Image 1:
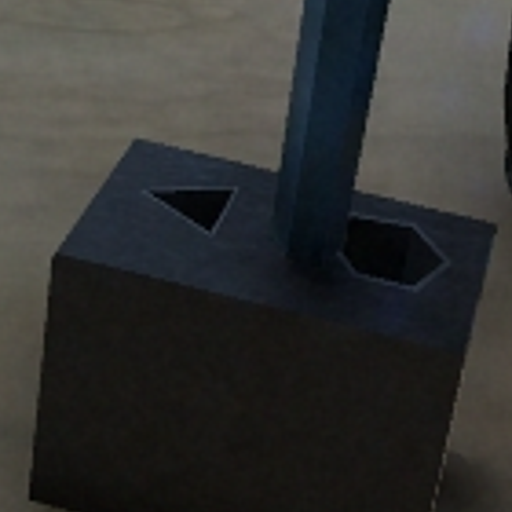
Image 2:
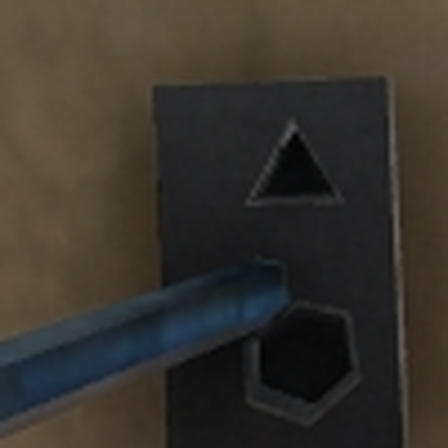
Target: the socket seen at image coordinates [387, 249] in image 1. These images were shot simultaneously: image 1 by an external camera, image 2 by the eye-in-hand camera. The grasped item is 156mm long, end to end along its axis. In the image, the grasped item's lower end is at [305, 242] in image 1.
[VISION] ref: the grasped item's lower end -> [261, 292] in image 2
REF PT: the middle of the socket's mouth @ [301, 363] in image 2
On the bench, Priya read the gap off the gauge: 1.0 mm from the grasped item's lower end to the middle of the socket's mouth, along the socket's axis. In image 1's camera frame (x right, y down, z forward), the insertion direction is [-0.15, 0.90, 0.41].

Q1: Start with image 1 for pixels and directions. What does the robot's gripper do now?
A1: Swing the grasped item's rear end 13.3° away from the viewer, pivoting on its leading end. Move the grasped item 8 mm to the right and 3 mm away from the viewer. Then slide it straight in.
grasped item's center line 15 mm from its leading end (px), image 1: [325, 125]
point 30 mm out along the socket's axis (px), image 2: [285, 397]
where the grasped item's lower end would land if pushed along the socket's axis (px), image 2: [261, 291]
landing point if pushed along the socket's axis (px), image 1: [304, 251]
